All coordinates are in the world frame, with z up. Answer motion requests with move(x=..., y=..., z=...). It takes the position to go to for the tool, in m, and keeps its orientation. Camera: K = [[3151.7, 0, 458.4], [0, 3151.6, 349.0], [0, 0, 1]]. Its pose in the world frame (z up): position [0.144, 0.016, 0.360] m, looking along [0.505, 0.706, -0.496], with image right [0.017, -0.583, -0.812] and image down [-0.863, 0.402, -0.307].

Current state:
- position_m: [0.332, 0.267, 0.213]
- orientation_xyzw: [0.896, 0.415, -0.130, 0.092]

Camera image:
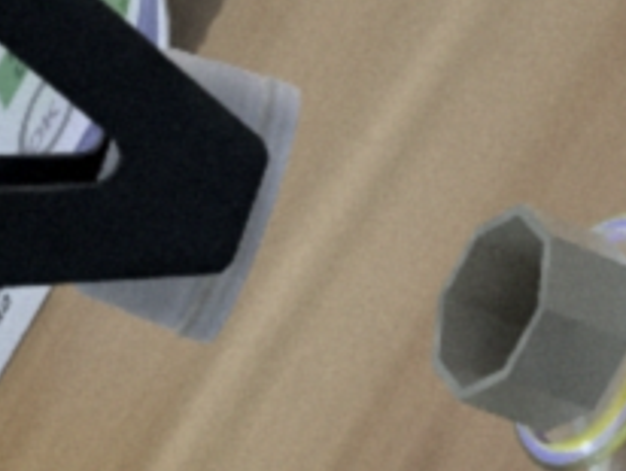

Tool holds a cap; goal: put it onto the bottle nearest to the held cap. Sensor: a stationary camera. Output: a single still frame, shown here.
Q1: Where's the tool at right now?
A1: [0.332, 0.267, 0.213]
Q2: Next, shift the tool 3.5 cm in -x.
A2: move(x=0.297, y=0.267, z=0.213)
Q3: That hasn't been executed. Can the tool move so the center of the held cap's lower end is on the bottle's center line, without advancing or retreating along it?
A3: move(x=0.333, y=0.267, z=0.213)
